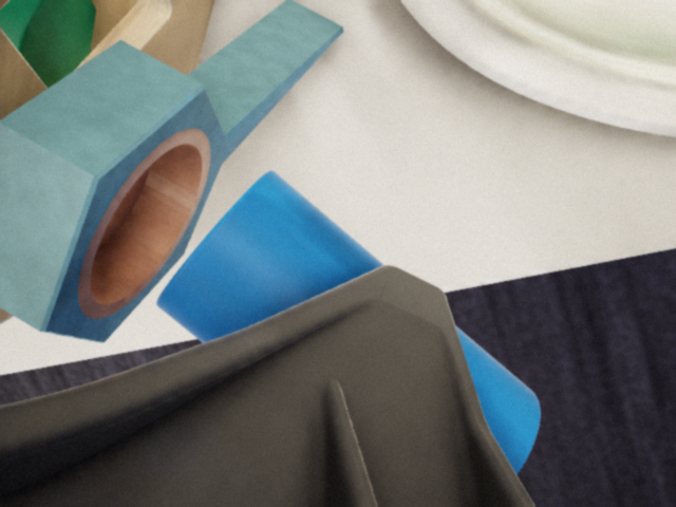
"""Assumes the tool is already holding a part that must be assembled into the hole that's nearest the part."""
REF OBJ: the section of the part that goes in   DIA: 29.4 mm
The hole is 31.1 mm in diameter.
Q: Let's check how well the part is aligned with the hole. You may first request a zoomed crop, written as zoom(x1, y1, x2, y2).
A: zoom(0, 0, 390, 390)
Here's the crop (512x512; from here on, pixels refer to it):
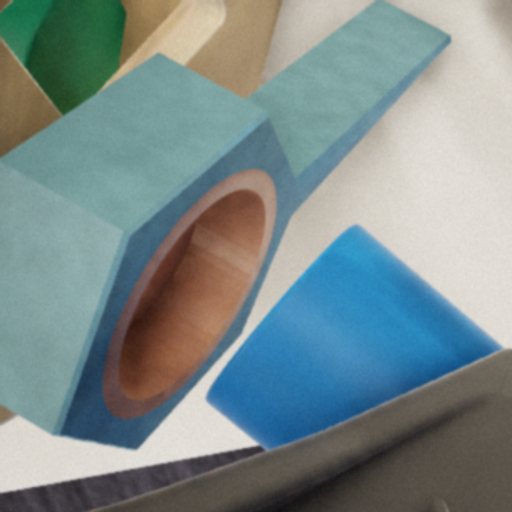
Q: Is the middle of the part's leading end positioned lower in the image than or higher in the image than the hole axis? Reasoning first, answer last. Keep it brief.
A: Leading end at (281, 309), hole at (198, 296)
Gap along the axis ≈ 11.1 mm
Pushed straight in, it lands at (207, 268)
Its miss has a component of 29.0 px toward the top of the picture
Scale that way ≈ 7.75 px/mm
Offset = 29.0 / 7.75 = 3.7 mm
So: higher
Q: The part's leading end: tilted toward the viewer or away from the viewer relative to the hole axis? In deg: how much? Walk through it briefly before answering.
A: If it were straight, the part would be seen about 75° from end-on
It's seen about 86° from end-on
Its tail end leans 86 - 75 = 11° away from the viewer, so its leading end points toward the viewer
So: toward, 11°
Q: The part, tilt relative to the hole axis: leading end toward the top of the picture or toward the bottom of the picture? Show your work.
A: Leading end at (281, 309)
10 mm back along its center line: (341, 360)
If it were straight, that would be at (348, 348)
The difference has a component of 13.7 px toward the bottom of the picture
At about 7.87 px/mm, that's 13.7 / 7.87 = 1.7 mm
Its tail end leans asin(1.7 / 10) = 10° that way, so its leading end points toward the top of the picture
So: up
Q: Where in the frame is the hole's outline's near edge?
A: (153, 273)
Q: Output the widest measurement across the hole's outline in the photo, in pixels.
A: 242 px
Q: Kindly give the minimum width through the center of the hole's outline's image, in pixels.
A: 87 px
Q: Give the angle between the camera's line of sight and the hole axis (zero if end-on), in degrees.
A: 70°
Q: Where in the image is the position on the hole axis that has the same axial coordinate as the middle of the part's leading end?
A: (270, 337)
